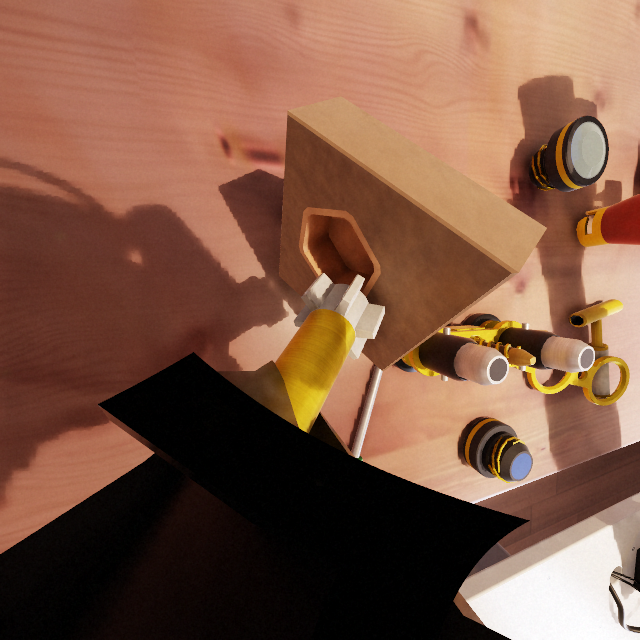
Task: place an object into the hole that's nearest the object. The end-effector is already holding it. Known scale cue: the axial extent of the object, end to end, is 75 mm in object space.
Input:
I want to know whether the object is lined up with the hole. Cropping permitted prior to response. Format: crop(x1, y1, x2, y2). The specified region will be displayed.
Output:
crop(260, 150, 510, 400)
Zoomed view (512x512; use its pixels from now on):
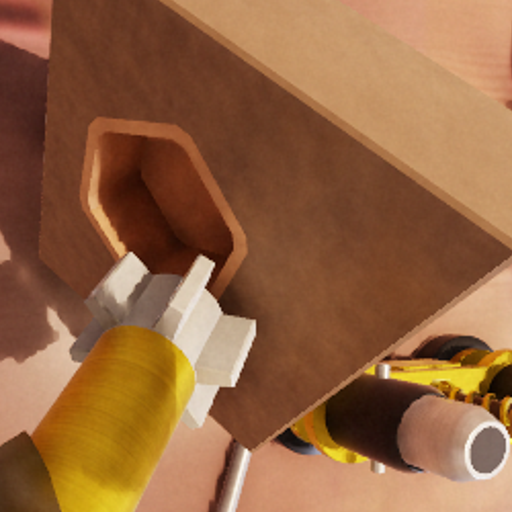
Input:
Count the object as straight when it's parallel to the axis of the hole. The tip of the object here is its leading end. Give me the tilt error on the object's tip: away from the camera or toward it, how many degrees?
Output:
Away from the camera, 16°
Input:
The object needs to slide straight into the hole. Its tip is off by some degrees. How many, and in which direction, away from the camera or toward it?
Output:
16 degrees, away from the camera.
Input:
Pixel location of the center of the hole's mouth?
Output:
(152, 221)
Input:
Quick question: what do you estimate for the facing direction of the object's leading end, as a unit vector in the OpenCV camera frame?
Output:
[0.42, -0.62, 0.66]
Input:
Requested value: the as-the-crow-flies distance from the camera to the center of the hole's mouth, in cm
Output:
11.0 cm
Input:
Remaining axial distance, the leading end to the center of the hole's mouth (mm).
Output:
7.6 mm
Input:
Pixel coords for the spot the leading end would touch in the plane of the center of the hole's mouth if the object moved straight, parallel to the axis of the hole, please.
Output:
(198, 295)
